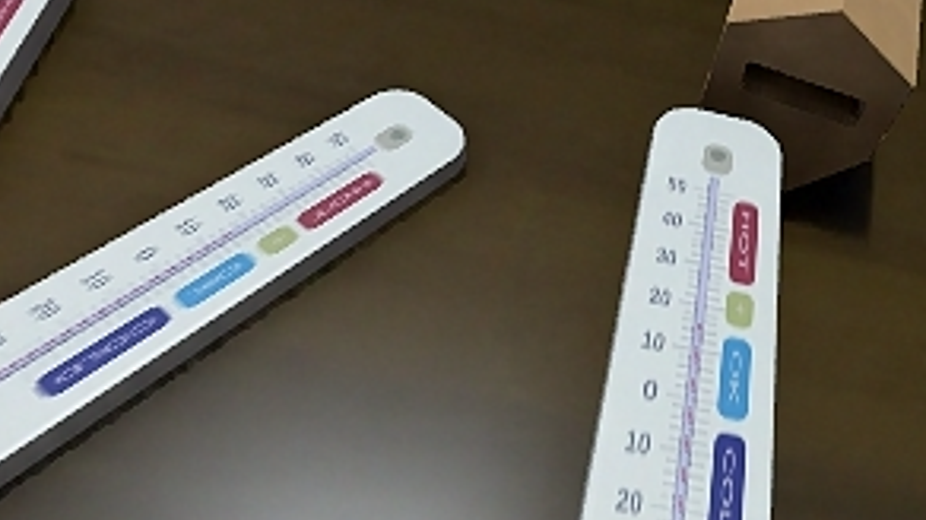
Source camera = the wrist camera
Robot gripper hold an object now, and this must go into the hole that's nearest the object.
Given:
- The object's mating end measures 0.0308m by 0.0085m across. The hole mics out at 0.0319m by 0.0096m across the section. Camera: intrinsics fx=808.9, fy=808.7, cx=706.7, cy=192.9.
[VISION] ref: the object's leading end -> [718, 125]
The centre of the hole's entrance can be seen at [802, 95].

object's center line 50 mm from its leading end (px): [700, 291]
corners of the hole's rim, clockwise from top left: [748, 60], [868, 102], [853, 128], [737, 88]
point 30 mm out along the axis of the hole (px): [784, 179]
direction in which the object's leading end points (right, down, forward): [0.08, -0.73, 0.68]
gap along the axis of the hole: 15.1 mm
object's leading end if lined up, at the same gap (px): [793, 135]
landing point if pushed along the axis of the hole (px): [730, 86]
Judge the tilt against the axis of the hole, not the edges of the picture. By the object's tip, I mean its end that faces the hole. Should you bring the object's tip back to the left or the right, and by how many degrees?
The right, 7°
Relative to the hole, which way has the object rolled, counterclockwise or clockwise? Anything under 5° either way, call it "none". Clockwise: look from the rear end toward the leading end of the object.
none
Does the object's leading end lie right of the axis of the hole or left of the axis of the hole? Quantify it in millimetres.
left, 18.4 mm
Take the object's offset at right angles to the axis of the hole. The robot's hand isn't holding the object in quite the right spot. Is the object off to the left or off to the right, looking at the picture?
It's off to the left.
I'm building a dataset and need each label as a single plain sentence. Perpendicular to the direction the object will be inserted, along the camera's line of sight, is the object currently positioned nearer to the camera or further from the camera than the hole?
It is positioned further from the camera.
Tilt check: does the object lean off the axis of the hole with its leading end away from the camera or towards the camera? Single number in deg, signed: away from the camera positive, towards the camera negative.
2
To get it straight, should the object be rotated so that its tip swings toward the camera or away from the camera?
Toward the camera
